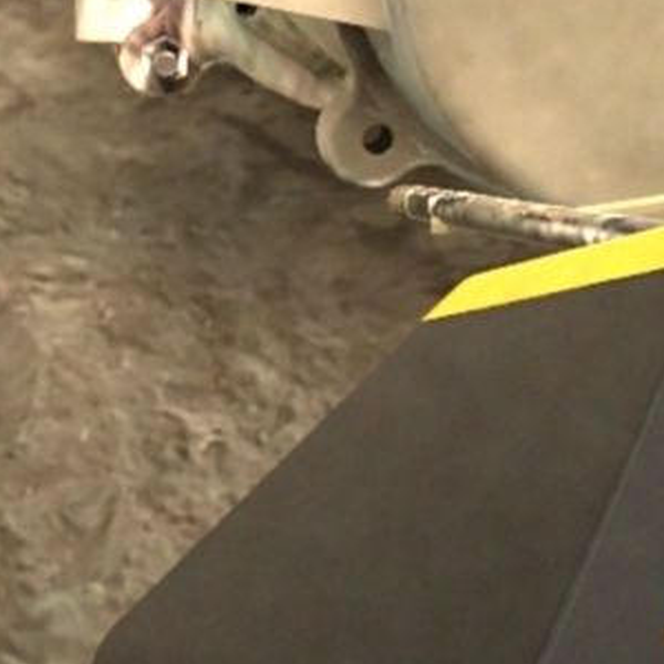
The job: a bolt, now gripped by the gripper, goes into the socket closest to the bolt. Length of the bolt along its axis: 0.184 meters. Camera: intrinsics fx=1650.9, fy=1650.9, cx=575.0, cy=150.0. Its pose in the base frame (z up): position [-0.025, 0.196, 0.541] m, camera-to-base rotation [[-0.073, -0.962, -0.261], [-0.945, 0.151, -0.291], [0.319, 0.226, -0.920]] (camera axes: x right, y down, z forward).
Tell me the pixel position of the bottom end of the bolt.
[402, 200]

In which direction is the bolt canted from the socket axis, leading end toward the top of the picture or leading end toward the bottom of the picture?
down

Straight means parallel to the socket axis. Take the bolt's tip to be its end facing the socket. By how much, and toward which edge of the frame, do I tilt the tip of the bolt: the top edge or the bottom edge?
12° toward the top edge

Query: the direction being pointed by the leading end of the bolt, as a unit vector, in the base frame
[-0.20, 0.07, -0.98]

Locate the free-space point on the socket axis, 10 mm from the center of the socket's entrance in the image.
[389, 151]

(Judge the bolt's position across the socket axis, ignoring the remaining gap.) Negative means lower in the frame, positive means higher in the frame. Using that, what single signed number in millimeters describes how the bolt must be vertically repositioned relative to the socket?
+4.4 mm

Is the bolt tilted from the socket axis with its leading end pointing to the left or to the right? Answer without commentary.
left

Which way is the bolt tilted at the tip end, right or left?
Left

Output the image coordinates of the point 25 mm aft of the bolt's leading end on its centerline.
[444, 207]

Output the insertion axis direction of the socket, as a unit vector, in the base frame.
[0.00, 0.00, -1.00]

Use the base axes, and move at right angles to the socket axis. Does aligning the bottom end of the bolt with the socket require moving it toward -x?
no

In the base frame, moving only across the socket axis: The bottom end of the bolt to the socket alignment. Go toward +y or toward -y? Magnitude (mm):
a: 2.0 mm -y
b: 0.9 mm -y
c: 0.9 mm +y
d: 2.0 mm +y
a

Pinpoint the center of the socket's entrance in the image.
[377, 139]

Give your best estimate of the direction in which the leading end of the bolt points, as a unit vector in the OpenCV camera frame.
[-0.36, -0.02, 0.93]
